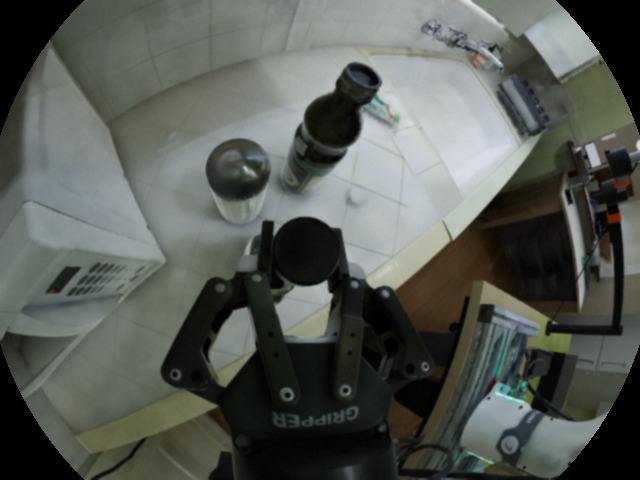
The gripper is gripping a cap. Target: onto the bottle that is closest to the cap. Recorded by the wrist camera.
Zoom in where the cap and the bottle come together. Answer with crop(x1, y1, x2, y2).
crop(190, 200, 340, 350)
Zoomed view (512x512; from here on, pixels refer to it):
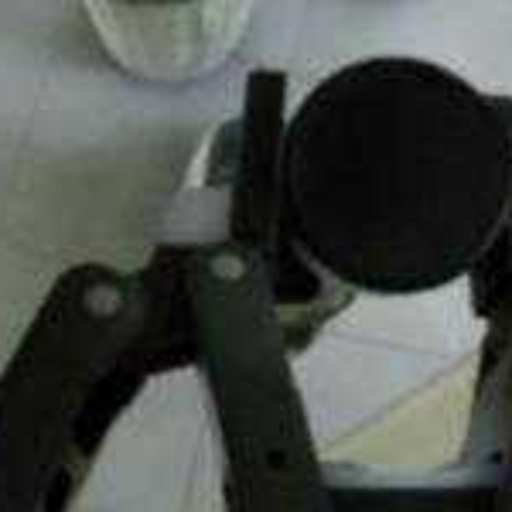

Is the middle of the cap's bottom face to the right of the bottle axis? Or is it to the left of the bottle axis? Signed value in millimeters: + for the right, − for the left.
12.8

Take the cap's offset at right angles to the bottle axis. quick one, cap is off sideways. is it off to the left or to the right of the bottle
to the right

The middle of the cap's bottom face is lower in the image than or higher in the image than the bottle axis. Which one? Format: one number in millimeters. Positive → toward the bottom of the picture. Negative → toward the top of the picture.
-9.0

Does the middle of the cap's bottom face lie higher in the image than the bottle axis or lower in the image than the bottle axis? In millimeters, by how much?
9.0 mm higher

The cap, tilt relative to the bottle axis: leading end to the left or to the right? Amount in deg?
2° right

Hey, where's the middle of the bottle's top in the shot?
(293, 235)

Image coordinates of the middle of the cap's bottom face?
(383, 183)

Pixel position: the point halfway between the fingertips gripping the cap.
(377, 108)

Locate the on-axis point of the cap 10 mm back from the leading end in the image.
(394, 176)

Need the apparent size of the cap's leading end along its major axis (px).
224

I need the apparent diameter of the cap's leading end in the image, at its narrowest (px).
217

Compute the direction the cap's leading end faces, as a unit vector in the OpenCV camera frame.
[-0.26, 0.18, 0.95]

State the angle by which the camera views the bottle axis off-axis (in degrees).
6

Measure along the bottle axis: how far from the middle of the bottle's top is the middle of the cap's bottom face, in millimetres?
Unclear from nearly end-on: probably 20 to 38 mm. A look from the side would settle it.

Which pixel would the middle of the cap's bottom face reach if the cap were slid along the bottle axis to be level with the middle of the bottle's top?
(353, 194)

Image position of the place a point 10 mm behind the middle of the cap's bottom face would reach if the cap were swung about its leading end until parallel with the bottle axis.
(396, 179)

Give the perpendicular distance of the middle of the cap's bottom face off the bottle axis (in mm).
15.7
